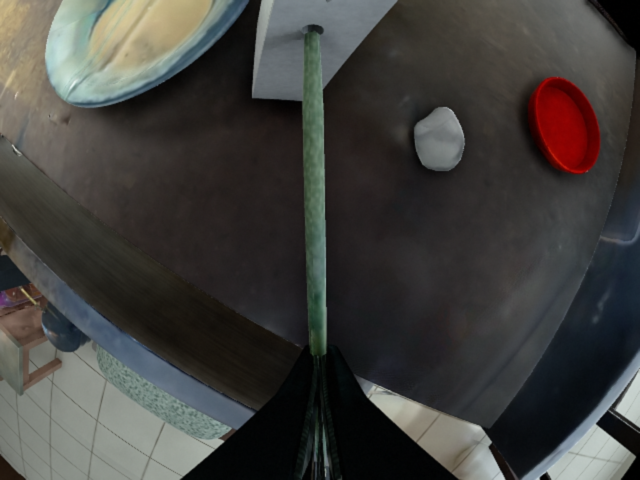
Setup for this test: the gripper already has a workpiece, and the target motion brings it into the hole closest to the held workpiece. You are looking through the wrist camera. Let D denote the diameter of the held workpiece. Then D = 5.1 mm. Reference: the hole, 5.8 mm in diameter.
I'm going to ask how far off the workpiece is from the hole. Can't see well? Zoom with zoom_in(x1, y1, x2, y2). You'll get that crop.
zoom_in(260, 10, 390, 140)
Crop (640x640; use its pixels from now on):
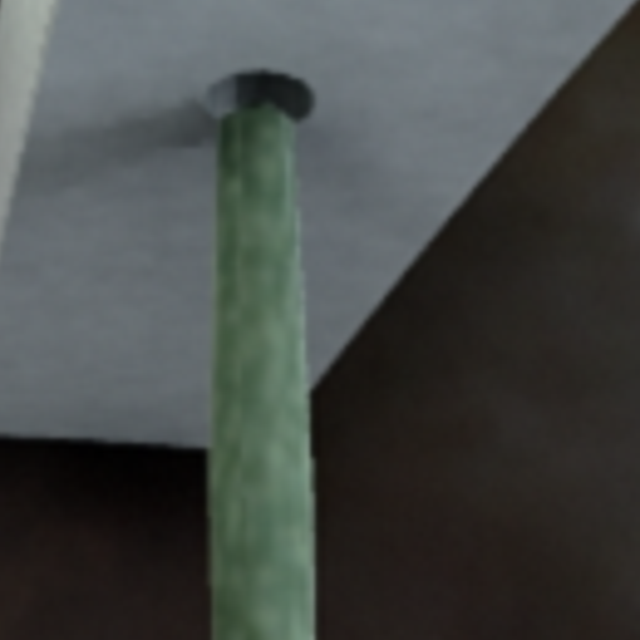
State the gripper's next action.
Swing the workpiece's tail end 9 degrees nearer to the camera, pivoting on its leading end. Then slide it straight in.
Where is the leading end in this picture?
(254, 108)
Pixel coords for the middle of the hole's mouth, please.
(259, 100)
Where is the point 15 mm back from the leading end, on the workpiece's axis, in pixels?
(258, 366)
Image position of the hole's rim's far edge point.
(259, 129)
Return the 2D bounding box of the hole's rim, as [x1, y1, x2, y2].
[204, 71, 315, 129]
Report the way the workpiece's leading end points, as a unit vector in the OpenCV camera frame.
[-0.02, -0.97, -0.25]
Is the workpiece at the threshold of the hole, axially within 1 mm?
Yes
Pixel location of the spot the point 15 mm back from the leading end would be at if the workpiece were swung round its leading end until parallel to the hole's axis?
(252, 350)
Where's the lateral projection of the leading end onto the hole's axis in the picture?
(259, 105)
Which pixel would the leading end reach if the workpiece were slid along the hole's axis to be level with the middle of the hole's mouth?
(254, 103)
